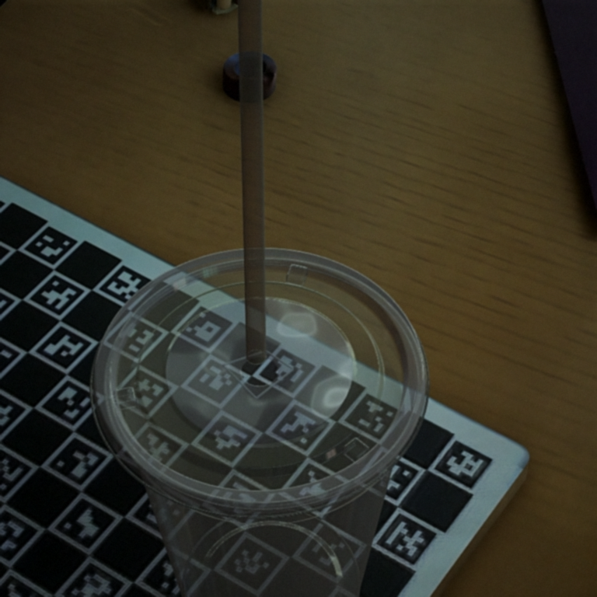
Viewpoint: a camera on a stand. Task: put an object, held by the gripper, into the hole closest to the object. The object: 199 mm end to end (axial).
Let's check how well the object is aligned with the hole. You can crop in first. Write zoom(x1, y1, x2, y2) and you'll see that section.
zoom(190, 260, 340, 410)
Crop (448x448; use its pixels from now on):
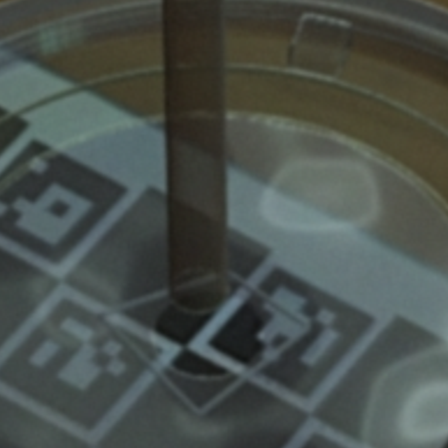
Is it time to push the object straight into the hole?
Yes. It's lined up and straight, so slide it straight in.
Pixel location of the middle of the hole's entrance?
[197, 337]
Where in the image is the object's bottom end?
[198, 292]
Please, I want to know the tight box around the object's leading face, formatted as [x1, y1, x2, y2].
[168, 269, 229, 314]
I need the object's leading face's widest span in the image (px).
61
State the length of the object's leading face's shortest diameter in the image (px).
45
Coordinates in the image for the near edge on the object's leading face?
[199, 315]
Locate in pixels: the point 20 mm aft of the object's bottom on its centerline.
[196, 154]
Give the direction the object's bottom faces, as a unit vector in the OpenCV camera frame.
[-0.01, 0.69, 0.73]
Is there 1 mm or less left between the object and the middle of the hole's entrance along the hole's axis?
no
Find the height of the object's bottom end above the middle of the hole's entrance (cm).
0.8
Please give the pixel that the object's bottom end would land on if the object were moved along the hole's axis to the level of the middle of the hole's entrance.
[199, 340]
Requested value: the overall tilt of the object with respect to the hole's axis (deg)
1
